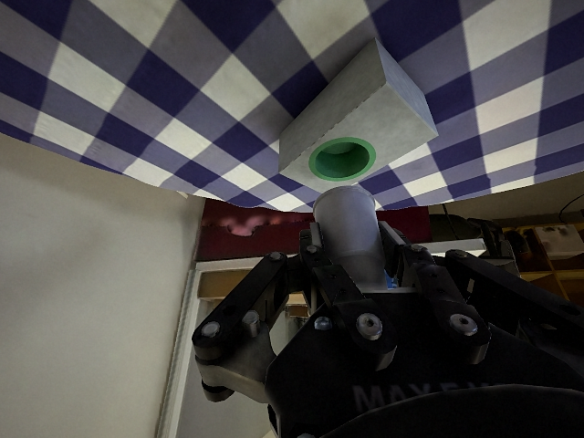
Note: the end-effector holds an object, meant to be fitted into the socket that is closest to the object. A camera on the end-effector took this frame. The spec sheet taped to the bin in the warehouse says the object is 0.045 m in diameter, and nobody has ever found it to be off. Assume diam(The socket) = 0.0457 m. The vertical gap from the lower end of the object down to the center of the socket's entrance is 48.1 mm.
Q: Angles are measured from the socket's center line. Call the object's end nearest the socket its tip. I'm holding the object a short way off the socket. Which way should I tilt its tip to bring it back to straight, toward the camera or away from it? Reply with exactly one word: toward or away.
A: toward
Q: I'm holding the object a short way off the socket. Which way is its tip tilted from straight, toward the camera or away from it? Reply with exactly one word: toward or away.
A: away
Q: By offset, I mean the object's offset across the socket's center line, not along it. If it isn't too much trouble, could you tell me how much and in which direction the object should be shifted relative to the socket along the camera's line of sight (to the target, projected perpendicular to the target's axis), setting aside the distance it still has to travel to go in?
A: 6.9 mm away from the camera
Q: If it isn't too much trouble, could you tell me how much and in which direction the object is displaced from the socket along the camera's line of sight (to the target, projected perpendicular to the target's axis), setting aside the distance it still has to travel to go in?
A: 6.9 mm toward the camera
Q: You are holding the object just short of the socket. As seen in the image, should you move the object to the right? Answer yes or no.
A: Yes
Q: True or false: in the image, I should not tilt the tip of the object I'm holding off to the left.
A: True
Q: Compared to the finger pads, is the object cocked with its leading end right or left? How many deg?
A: 0°
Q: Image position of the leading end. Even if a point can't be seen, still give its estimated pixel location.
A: (343,207)
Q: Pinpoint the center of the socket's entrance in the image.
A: (341,161)
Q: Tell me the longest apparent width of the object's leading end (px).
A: 63 px
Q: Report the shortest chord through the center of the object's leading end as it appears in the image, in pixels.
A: 40 px
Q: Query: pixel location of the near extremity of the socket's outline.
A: (339,142)
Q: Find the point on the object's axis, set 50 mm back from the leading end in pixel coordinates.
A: (353,269)
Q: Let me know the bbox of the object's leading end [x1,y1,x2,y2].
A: [312, 185, 374, 226]
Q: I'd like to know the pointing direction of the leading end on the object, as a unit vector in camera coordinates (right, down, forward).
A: [0.01, -0.78, 0.63]
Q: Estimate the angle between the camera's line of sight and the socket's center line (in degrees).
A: 51°
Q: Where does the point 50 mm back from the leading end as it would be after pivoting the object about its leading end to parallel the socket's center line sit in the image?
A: (350,275)
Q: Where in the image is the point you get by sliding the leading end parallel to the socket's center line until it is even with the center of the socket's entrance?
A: (338,157)
